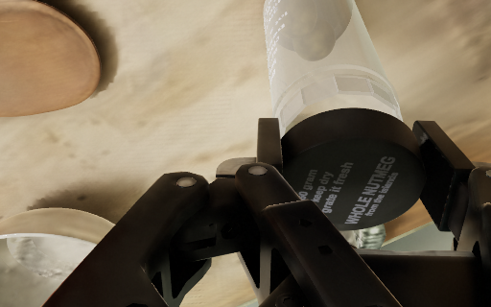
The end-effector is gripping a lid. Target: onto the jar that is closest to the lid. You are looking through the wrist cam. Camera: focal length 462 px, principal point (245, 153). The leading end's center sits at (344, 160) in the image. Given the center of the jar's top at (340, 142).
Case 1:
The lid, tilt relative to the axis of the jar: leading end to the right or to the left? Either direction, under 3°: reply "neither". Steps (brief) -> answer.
Leading end at (344, 160)
10 mm back along its center line: (347, 182)
If it were straight, that would be at (350, 181)
The difference has a component of 3.3 px to the left
At about 3.03 px/mm, that's 3.3 / 3.03 = 1.1 mm
Its back end leans asin(1.1 / 10) = 6° that way, so its leading end points to the right
Answer: right
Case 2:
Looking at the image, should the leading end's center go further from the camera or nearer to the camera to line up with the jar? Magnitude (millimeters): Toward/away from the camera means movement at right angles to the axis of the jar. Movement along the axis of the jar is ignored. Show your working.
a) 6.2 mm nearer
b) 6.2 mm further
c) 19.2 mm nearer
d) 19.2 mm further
Leading end at (344, 160), jar at (340, 142)
Gap along the axis ≈ 2.9 mm
Pushed straight on, it lands at (342, 154)
Its miss has a component of 12.5 px further from the camera
Scale that way ≈ 2.03 px/mm
Offset = 12.5 / 2.03 = 6.2 mm
Answer: a
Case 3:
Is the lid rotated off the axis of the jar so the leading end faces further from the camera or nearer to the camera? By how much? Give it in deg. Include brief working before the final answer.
If it were straight, the lid would be seen about 46° from end-on
It's seen about 49° from end-on
Its back end leans 49 - 46 = 3° further from the camera, so its leading end points nearer to the camera
Answer: nearer, 3°
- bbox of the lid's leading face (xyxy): [273, 107, 418, 203]
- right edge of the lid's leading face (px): (419, 146)
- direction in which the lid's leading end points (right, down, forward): [0.04, -0.74, 0.67]
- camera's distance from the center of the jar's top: 16.4 cm
